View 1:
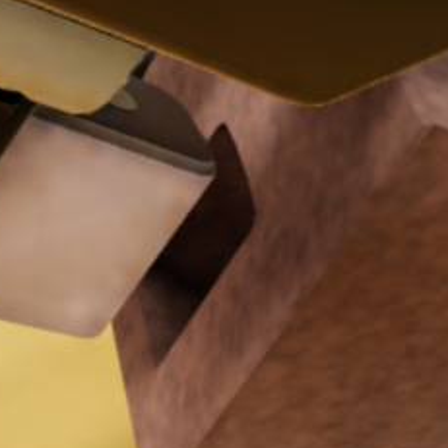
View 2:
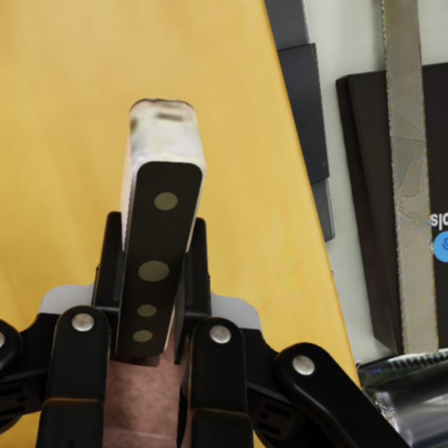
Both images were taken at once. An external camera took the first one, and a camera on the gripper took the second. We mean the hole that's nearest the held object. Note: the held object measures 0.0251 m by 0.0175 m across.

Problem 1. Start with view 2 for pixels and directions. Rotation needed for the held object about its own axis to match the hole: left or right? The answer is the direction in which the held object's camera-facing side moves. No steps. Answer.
left
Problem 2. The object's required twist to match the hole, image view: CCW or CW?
CW
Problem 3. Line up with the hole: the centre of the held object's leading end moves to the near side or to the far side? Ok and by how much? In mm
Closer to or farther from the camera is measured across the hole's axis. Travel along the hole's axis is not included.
far side, 2 mm
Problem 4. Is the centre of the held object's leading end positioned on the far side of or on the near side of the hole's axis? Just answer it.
near side
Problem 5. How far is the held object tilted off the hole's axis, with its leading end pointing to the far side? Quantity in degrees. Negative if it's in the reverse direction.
+9
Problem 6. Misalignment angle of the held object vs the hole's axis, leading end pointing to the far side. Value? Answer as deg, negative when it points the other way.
+9
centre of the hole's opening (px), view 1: [190, 242]
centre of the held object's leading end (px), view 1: [148, 217]
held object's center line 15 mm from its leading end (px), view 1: [34, 181]
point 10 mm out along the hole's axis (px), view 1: [112, 224]
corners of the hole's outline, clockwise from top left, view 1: [225, 113], [260, 216], [155, 372], [131, 264]
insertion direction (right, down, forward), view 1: [0.81, 0.22, 0.54]
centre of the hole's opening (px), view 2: [134, 335]
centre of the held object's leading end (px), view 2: [136, 326]
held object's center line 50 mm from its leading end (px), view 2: [153, 220]
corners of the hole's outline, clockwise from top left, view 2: [111, 304], [160, 313], [159, 369], [104, 360]
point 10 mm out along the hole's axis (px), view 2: [140, 314]
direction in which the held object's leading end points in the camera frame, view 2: [-0.13, 0.73, 0.67]
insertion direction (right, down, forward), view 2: [-0.23, 0.80, 0.55]
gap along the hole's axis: 7 mm
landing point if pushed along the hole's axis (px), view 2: [132, 340]
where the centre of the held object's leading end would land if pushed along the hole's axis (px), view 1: [200, 230]
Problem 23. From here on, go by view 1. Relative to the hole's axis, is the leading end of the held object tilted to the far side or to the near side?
far side
